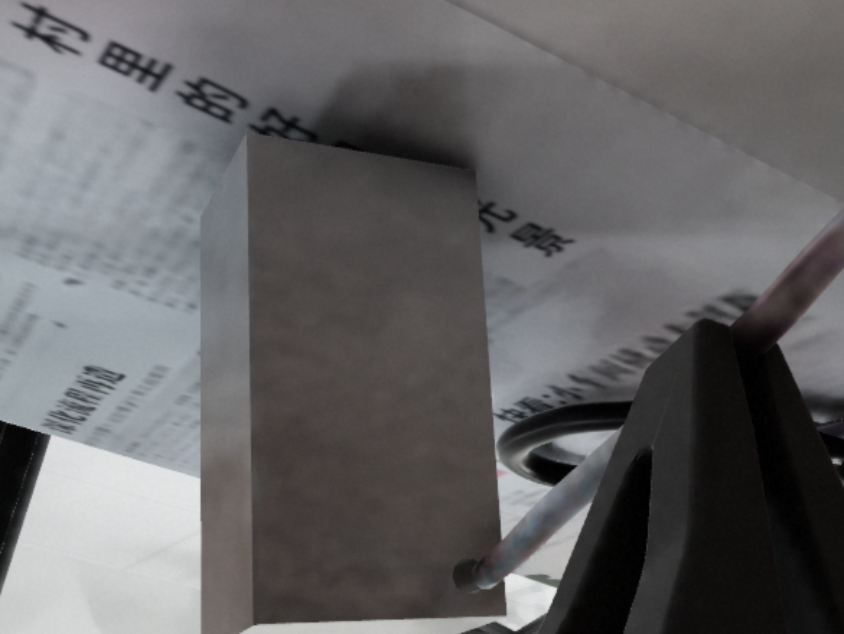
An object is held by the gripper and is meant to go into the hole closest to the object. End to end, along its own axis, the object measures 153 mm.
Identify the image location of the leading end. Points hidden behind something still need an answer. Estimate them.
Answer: (484, 575)
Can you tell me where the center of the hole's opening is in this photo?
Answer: (469, 576)
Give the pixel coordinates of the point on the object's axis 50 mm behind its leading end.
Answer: (615, 452)
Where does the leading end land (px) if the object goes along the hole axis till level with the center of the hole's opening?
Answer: (469, 581)
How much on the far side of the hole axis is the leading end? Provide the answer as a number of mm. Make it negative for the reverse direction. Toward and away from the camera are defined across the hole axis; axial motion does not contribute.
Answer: -0.3
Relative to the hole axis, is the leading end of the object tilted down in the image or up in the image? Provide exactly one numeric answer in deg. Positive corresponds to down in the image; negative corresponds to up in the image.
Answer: 9
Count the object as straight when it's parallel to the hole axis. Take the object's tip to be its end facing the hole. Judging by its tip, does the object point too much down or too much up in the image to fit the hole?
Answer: down
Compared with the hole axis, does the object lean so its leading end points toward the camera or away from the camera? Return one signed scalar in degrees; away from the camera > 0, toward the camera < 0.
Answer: 0
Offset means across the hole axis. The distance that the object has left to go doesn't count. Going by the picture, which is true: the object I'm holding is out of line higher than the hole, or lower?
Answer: lower
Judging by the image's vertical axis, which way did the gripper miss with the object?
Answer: Down
